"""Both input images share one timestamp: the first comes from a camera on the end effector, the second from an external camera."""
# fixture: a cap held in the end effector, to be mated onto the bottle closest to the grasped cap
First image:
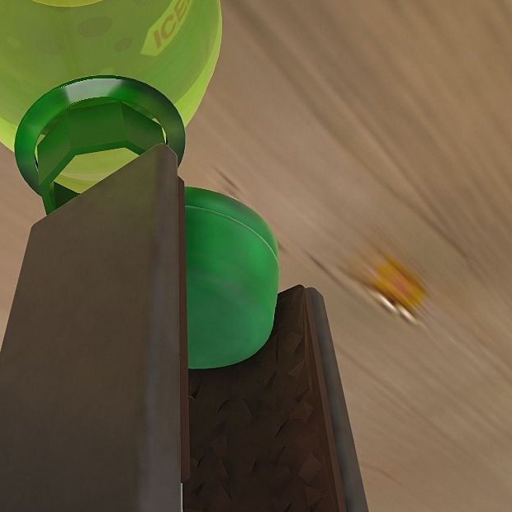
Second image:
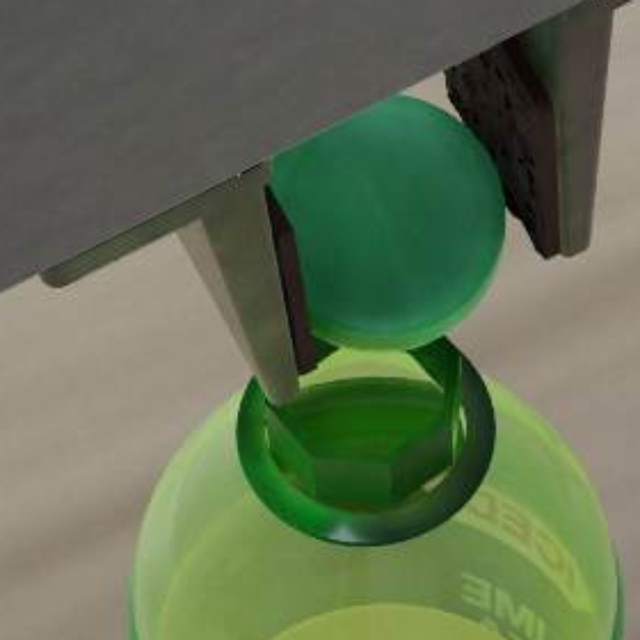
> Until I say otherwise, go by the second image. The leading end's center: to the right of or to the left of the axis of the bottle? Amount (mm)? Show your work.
Leading end at x=378, y=235, bottle at x=363, y=377
Gap along the axis ≈ 14.6 mm
Pushed straight on, it lands at x=381, y=293
Its miss has a component of 22.2 px to the right
Scale that way ≈ 8.16 px/mm
Offset = 22.2 / 8.16 = 2.7 mm
So: 2.7 mm right

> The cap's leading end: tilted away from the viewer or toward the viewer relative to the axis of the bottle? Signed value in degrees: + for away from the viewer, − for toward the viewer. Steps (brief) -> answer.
If it were straight, the cap would be seen about 30° from end-on
It's seen about 11° from end-on
Its back end leans 30 - 11 = 19° toward the viewer, so its leading end points away from the viewer
So: 19

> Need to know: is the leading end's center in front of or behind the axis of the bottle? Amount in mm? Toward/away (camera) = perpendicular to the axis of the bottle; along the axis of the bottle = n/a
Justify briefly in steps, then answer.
The second image: leading end at x=378, y=235, bottle at x=363, y=377
The first image: leading end at x=189, y=245, bottle at x=108, y=196
Let g be the gap along the axis, d the offset away from the second image's camera, and s the offset to the right in the second image
s ≈ 2.7 mm
In the second image it looks 17.1 mm out along the axis: 0.47 g + 0.88 d = 17.1
In the first image it looks 10.0 mm out along the axis: 0.66 g - 0.14 d + 0.73 s = 10.0
Solving: g = 14.6 mm, d = 11.6 mm
So: 11.6 mm behind
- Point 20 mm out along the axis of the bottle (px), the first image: x=121, y=279
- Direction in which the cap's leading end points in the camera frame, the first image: [0.17, -0.76, 0.63]
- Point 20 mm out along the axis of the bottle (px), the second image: x=358, y=297
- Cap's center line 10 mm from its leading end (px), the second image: x=381, y=219
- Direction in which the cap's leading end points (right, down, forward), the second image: [-0.03, 0.16, 0.99]
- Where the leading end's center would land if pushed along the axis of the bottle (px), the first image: x=175, y=188

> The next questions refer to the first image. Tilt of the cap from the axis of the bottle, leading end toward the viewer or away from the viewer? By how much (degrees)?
5 deg toward

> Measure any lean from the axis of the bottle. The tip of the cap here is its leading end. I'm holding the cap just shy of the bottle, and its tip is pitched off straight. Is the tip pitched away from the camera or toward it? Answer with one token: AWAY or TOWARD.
TOWARD
